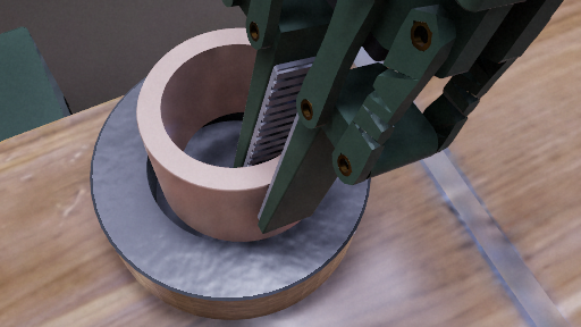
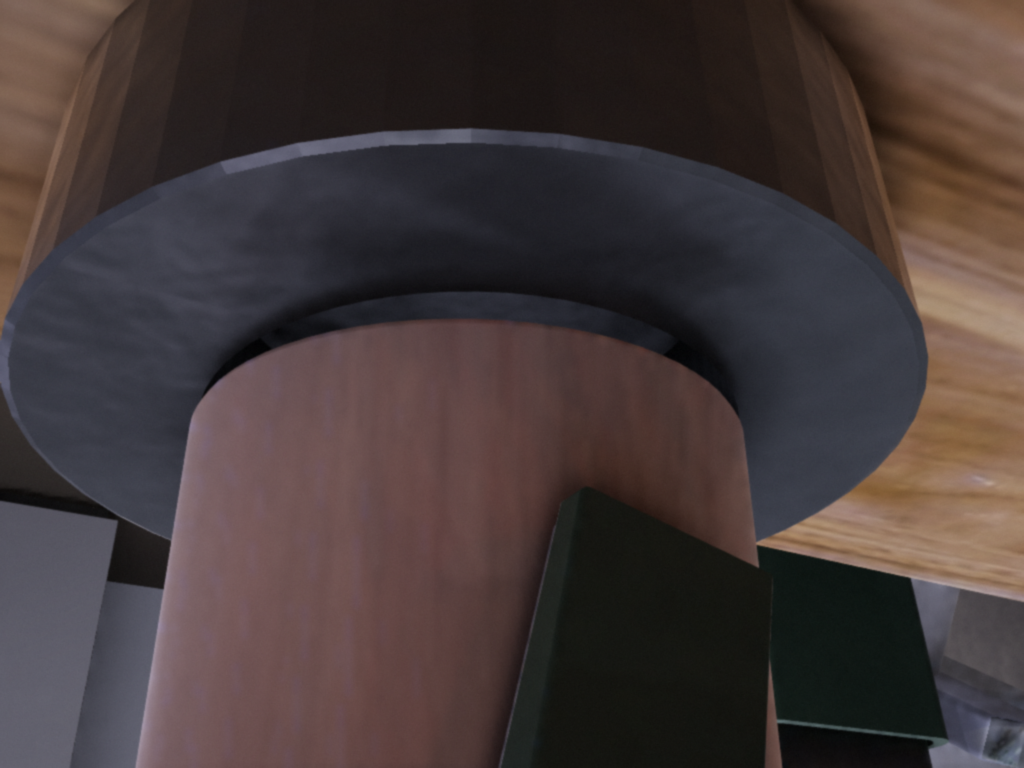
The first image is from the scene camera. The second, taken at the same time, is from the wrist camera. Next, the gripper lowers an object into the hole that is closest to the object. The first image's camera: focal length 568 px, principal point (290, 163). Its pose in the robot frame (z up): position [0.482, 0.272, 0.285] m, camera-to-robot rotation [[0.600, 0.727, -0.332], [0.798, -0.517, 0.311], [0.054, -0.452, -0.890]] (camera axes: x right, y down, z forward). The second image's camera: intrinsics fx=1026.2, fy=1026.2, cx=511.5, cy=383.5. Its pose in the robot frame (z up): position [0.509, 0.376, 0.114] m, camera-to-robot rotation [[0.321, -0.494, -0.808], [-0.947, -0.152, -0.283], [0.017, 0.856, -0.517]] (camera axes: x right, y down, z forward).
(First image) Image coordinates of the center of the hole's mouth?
(232, 161)
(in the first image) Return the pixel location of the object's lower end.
(244, 164)
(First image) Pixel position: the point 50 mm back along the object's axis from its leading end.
(236, 101)
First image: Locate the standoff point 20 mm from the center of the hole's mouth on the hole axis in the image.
(231, 141)
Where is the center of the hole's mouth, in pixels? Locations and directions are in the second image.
(471, 448)
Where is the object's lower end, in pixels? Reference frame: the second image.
(469, 456)
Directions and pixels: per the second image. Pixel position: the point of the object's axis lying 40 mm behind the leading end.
(463, 741)
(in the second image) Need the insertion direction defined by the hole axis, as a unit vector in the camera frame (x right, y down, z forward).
[-0.02, -0.86, 0.52]
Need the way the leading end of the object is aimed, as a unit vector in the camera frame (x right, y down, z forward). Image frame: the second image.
[0.00, -0.89, 0.46]
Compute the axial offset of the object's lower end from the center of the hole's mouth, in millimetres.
5 mm
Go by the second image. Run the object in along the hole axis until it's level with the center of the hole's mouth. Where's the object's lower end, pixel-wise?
(469, 426)
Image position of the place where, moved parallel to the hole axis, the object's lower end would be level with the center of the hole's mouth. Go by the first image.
(244, 168)
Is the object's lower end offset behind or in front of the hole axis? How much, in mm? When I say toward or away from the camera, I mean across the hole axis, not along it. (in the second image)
in front, 7 mm
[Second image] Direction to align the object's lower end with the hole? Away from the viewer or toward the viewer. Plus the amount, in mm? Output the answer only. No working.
away, 7 mm
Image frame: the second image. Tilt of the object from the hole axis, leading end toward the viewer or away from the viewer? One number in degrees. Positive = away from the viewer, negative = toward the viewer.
-4
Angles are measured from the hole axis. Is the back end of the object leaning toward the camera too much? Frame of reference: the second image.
No
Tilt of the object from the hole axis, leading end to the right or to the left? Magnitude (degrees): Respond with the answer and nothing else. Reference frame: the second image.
right, 1°
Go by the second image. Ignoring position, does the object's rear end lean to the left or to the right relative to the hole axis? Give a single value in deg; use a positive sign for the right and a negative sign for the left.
-1
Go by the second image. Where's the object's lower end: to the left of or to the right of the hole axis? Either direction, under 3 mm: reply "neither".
neither
